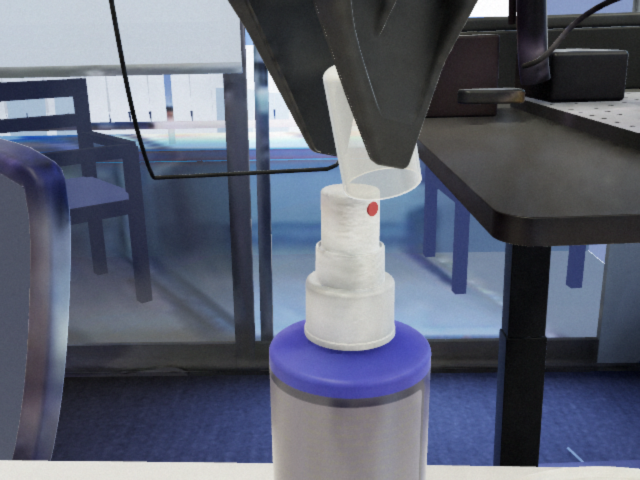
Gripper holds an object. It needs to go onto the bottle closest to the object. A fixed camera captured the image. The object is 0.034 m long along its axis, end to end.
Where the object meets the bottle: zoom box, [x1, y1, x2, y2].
[260, 90, 490, 320]
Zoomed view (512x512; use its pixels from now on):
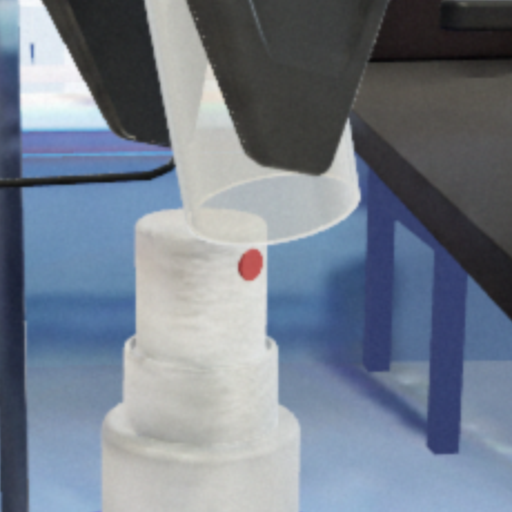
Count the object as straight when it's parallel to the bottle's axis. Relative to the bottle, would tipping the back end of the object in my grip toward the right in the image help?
Yes
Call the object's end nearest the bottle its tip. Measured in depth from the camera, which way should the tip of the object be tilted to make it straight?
Toward the camera
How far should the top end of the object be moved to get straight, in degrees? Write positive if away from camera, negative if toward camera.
+11°
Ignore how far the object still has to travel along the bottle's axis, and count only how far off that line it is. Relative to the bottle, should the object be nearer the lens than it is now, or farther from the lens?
Farther
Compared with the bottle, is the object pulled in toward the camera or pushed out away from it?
Pulled in
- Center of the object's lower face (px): [272, 208]
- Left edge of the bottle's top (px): [134, 220]
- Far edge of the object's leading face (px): [268, 176]
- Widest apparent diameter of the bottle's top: 131 px
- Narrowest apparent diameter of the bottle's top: 29 px
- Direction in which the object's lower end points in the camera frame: [0.19, 0.87, 0.45]
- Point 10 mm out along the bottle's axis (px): [200, 144]
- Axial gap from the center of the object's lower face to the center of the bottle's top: 3 mm
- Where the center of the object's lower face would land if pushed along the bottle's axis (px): [272, 229]
